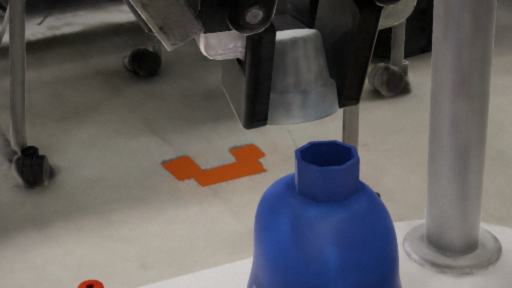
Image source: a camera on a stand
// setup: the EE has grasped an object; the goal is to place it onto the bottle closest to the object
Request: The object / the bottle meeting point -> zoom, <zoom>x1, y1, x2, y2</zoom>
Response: <zoom>180, 20, 400, 240</zoom>
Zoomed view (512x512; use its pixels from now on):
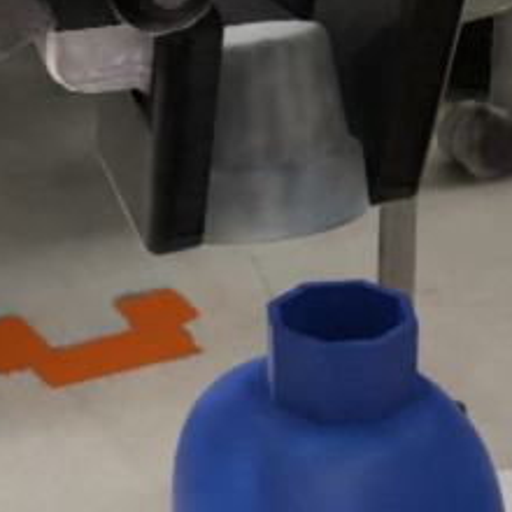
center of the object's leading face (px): (270, 222)
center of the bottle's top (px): (342, 312)
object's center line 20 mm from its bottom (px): (248, 61)
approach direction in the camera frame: [0.02, 0.89, 0.45]
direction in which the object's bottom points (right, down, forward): [0.14, 0.96, 0.23]
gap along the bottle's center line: 13.9 mm
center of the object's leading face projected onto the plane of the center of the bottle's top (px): (271, 322)
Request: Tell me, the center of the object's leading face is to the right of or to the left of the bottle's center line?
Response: left
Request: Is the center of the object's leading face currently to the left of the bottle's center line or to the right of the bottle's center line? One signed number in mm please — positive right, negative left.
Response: -9.0
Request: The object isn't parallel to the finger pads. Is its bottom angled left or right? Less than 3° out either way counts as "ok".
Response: ok
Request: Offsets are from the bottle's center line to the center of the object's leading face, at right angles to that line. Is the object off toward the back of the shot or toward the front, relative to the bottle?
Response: Toward the front
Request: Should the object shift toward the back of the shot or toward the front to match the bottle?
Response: Toward the back
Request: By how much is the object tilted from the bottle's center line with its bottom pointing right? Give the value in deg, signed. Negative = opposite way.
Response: 7
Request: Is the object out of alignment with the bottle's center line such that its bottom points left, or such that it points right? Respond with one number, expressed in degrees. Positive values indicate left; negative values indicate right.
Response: -7
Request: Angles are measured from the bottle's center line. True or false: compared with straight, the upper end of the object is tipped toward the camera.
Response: False
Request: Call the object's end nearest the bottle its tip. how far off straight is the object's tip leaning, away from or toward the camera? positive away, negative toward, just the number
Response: -13°
